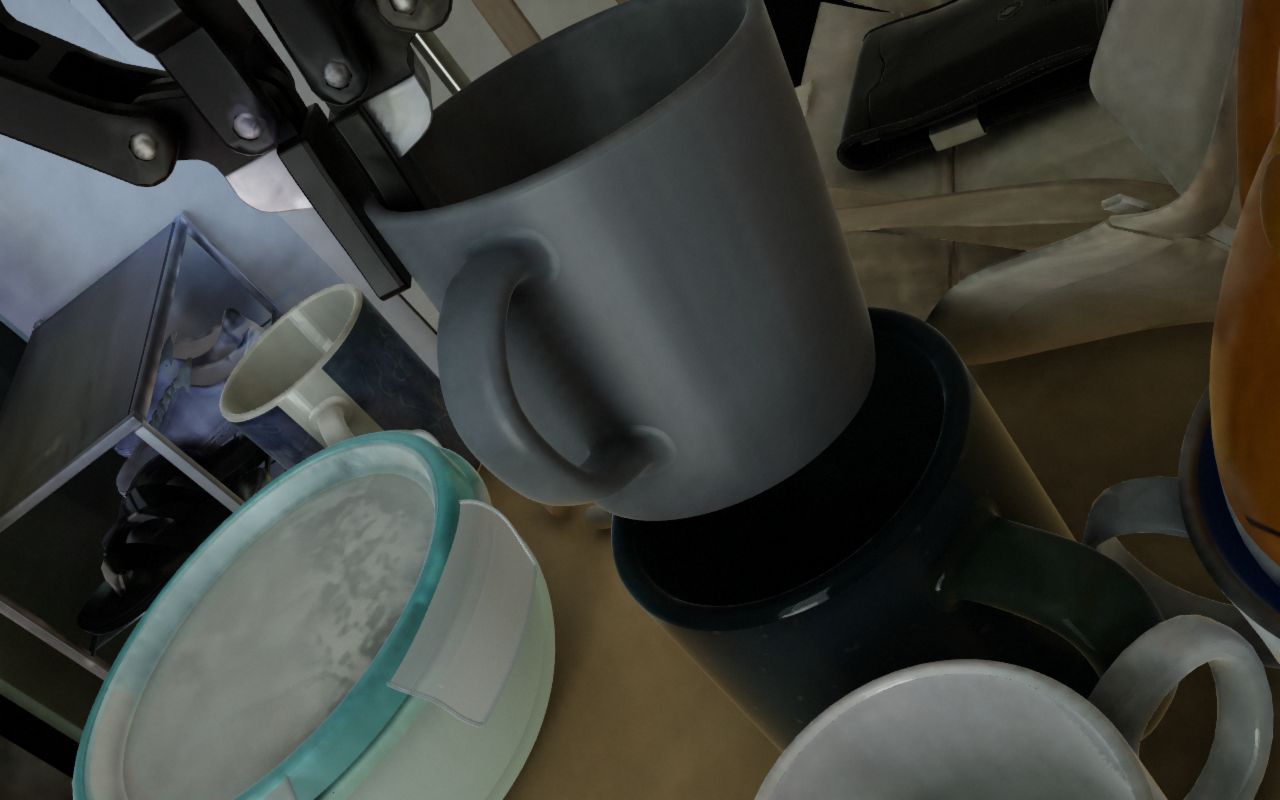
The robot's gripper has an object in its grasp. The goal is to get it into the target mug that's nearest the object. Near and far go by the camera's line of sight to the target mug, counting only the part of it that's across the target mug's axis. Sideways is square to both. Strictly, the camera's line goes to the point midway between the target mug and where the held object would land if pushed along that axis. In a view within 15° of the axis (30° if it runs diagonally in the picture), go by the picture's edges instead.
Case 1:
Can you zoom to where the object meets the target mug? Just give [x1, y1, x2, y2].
[440, 0, 1170, 730]
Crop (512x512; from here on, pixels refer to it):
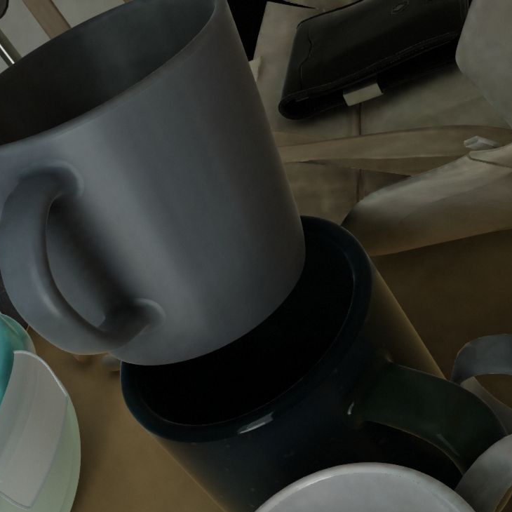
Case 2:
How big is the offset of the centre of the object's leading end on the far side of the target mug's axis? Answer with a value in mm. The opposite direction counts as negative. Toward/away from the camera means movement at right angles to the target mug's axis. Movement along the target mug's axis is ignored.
5.4
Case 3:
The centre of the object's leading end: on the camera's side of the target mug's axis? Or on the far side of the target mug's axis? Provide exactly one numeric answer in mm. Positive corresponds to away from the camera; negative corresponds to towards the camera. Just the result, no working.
5.4
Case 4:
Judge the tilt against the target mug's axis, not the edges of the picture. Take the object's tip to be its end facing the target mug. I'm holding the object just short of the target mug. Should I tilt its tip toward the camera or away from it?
Away from the camera.
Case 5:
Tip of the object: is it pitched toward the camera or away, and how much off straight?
Toward, 3°
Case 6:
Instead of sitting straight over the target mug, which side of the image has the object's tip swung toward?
Left
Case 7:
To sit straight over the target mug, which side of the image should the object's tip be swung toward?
Right
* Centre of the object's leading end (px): (198, 286)
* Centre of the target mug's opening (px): (234, 316)
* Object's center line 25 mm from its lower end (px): (166, 227)
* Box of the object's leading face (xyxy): [97, 217, 306, 367]
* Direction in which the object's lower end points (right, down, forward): [0.43, 0.76, 0.49]
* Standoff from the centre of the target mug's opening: 14.9 mm
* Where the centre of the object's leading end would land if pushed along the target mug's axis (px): (220, 314)
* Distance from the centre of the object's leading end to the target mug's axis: 6.3 mm
